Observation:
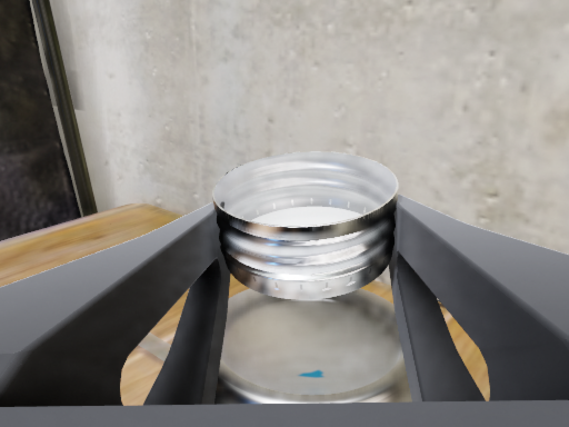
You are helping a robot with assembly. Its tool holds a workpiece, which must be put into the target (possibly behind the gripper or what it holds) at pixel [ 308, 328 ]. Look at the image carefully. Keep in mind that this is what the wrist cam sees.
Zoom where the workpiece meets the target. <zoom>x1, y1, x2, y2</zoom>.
<zoom>100, 97, 430, 427</zoom>
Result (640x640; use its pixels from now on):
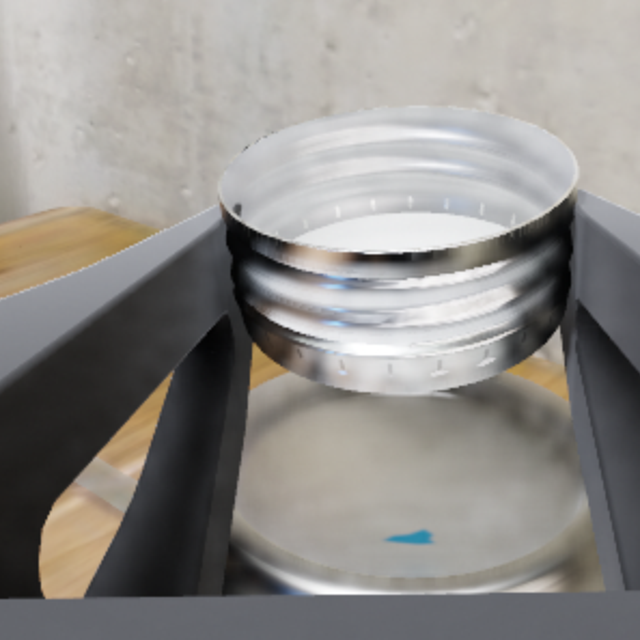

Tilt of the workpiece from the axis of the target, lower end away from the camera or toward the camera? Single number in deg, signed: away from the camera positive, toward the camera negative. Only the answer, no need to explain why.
+7.0

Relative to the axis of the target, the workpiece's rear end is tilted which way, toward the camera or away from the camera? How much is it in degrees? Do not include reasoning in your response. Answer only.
7.0° toward

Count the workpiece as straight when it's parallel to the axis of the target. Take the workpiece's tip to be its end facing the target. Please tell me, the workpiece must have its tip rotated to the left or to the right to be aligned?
To the left.

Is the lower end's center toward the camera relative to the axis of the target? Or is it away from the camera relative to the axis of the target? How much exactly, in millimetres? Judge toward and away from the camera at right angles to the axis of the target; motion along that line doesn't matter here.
0.4 mm away

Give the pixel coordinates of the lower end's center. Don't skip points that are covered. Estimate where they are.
(403, 301)

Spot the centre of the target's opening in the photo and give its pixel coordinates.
(404, 449)

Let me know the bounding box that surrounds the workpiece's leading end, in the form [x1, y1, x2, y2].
[243, 228, 565, 399]

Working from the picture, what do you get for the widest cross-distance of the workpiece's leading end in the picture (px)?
323

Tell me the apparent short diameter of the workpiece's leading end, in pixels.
170

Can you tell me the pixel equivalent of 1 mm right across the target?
8.2

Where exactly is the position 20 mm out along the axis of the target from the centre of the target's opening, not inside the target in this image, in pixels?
(406, 301)

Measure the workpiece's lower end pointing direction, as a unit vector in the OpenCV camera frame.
[0.07, 0.89, 0.45]

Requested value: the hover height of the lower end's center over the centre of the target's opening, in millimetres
19.8

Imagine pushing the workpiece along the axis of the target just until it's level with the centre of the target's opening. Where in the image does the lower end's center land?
(401, 447)

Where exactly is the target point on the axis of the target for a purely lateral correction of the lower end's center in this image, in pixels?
(406, 302)
